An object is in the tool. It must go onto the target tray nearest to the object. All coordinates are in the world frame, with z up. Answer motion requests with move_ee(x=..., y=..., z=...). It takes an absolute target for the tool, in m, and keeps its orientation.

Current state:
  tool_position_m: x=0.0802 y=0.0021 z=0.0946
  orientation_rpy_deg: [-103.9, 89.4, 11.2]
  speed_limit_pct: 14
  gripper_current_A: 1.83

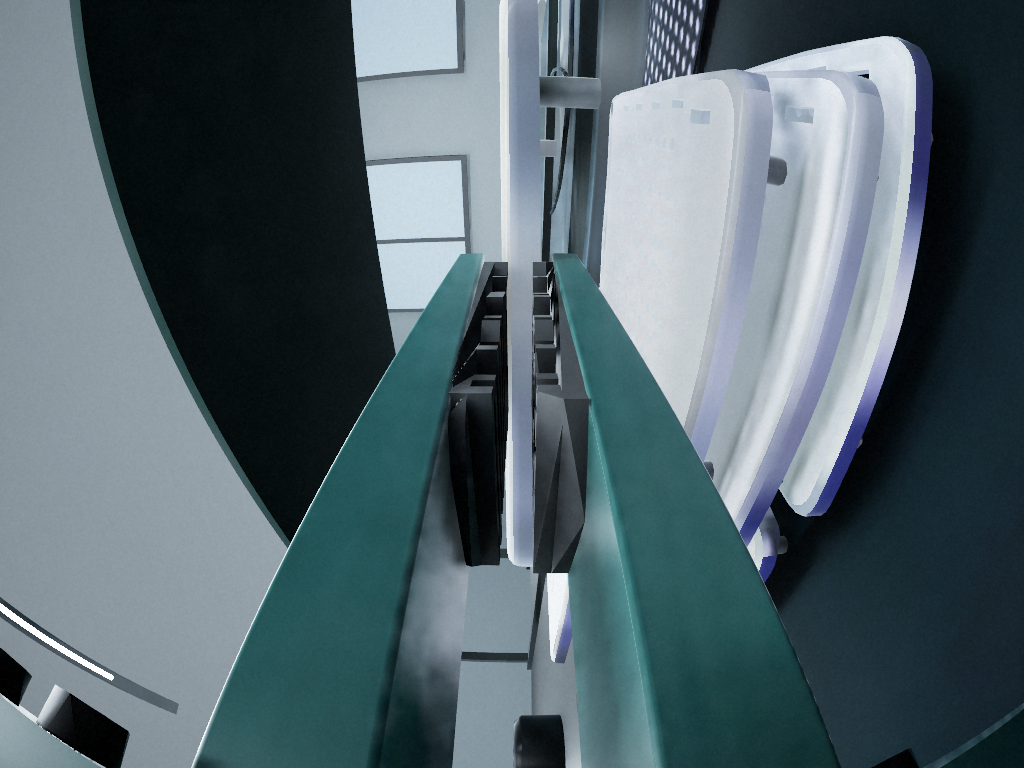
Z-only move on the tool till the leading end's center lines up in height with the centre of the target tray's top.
move_ee(x=0.0802, y=0.0021, z=0.0733)
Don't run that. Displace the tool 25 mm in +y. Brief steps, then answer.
Now at x=0.0802 y=0.0021 z=0.0946
Move by x=0.0000 y=0.0250 z=0.0000
x: 0.0802 + 0.0000 = 0.0802
y: 0.0021 + 0.0250 = 0.0271
z: 0.0946 + 0.0000 = 0.0946
=> move_ee(x=0.0802, y=0.0271, z=0.0946)
